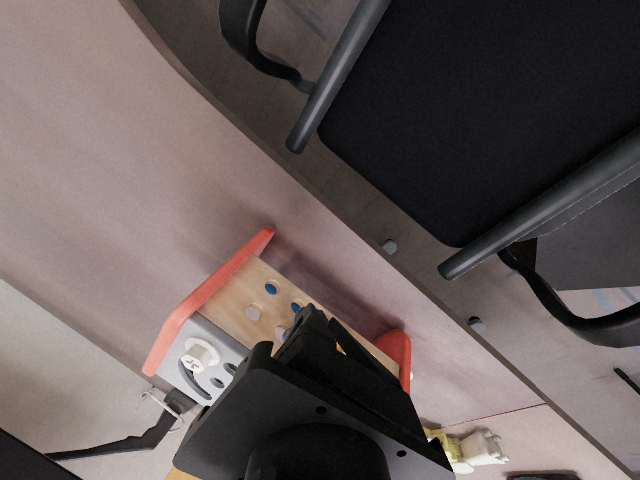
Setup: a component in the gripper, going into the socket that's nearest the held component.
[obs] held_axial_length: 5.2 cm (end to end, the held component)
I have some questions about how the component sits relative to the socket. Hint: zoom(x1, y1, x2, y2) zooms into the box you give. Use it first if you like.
zoom(230, 290, 330, 390)
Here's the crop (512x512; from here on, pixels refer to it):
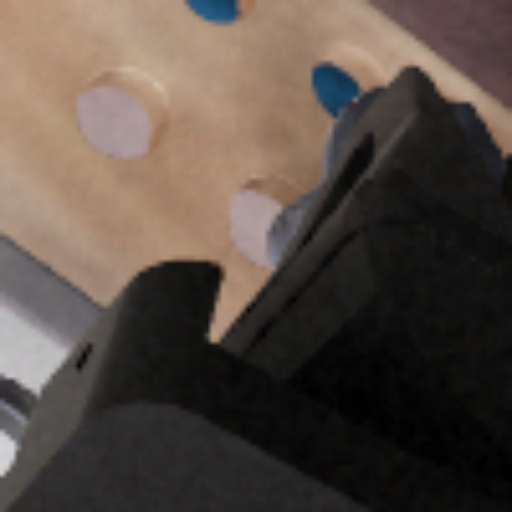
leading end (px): x=299, y=248
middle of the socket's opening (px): x=272, y=221
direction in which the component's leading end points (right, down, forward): [-0.54, 0.55, 0.63]
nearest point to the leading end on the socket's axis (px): x=274, y=220
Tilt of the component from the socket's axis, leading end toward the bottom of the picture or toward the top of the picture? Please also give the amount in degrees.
Can't tell exactly from this view: somewhere between 7 deg up and 21 deg down. A closer look or another angle would help.
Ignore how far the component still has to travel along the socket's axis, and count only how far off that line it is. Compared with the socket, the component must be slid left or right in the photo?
Left
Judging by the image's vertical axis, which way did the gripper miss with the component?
Down
